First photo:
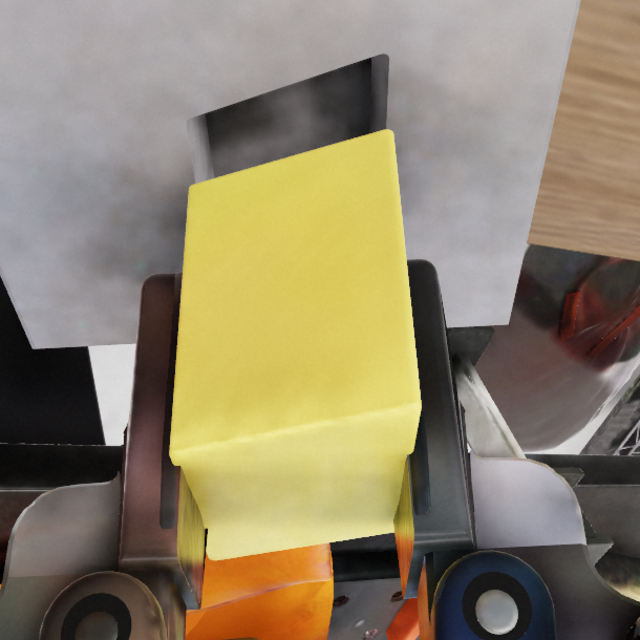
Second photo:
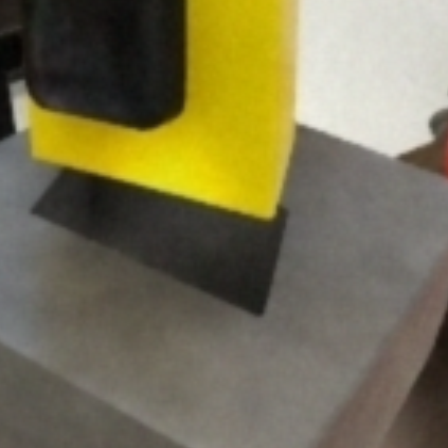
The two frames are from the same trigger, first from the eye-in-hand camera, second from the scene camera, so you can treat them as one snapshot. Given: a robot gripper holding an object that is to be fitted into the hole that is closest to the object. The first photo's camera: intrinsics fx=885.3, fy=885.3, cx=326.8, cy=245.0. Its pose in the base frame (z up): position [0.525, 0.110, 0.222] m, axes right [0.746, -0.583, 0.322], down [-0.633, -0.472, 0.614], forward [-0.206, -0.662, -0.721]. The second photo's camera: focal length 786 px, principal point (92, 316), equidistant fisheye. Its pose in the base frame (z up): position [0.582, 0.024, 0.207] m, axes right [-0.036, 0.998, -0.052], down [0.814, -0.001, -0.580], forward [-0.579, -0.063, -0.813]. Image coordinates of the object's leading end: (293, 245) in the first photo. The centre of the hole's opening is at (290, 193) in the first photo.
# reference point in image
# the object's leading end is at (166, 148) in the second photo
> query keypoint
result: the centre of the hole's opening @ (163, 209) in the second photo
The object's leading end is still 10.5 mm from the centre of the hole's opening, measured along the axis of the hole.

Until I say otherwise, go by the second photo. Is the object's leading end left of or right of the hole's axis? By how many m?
0.0004 m left
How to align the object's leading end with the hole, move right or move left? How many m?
0.0004 m right
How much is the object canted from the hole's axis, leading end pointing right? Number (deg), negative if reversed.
+6
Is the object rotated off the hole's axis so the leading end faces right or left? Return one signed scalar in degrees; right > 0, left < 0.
+6
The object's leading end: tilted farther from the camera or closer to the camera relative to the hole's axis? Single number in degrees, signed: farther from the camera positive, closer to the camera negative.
-4
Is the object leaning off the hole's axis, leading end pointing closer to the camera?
yes
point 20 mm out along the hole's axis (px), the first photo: (294, 293)
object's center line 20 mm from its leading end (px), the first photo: (297, 367)
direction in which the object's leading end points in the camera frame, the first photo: [-0.05, -0.81, 0.58]
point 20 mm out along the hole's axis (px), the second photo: (173, 89)
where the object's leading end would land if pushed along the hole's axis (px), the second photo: (160, 209)
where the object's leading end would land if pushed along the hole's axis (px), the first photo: (291, 195)
